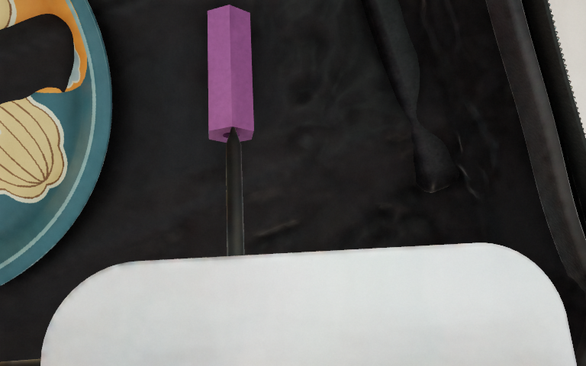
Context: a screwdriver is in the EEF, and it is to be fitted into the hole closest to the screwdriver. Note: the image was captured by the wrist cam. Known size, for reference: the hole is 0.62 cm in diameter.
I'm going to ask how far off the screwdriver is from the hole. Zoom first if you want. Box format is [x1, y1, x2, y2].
[190, 120, 290, 220]
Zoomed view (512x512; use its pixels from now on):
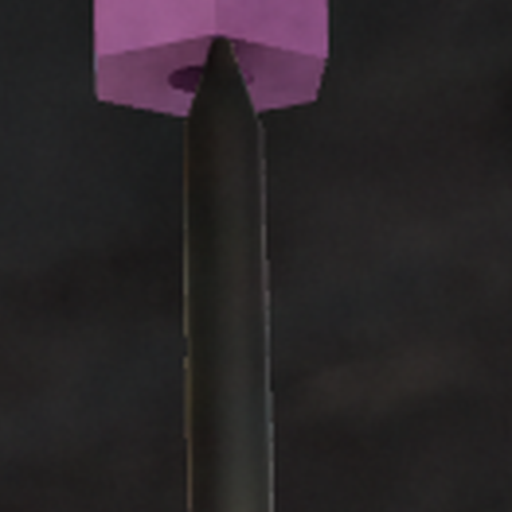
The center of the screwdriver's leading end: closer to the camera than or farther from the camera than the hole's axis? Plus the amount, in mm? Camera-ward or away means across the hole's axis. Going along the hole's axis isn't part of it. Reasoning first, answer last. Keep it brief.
Leading end at (220, 43), hole at (210, 79)
Gap along the axis ≈ 0.3 mm
Pushed straight in, it lands at (220, 39)
Its miss has a component of 39.6 px closer to the camera
Scale that way ≈ 4.93 px/mm
Offset = 39.6 / 4.93 = 8.0 mm
Answer: 8.0 mm closer
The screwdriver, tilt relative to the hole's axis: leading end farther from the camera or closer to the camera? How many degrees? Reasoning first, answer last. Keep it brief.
If it were straight, the screwdriver would be seen about 69° from end-on
It's seen about 59° from end-on
Its rear end leans 69 - 59 = 10° closer to the camera, so its leading end points farther from the camera
Answer: 10° farther
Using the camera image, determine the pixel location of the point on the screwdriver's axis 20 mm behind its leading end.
(226, 305)
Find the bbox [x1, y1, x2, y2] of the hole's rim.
[166, 64, 253, 93]
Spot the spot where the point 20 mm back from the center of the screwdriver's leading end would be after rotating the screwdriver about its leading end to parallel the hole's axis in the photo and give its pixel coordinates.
(227, 323)
